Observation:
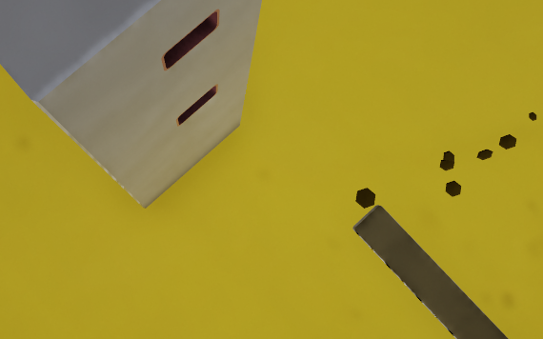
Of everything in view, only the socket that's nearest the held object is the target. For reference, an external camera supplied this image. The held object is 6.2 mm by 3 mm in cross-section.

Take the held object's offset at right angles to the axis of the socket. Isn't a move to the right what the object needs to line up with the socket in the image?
No

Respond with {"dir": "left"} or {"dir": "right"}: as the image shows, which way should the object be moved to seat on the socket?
{"dir": "left"}

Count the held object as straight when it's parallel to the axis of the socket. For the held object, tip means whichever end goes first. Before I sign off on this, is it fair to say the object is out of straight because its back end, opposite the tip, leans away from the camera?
Yes

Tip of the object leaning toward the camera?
Yes

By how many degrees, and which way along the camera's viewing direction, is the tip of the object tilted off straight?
5° toward the camera

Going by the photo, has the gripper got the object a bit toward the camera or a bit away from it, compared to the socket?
A bit toward the camera, 2 mm.
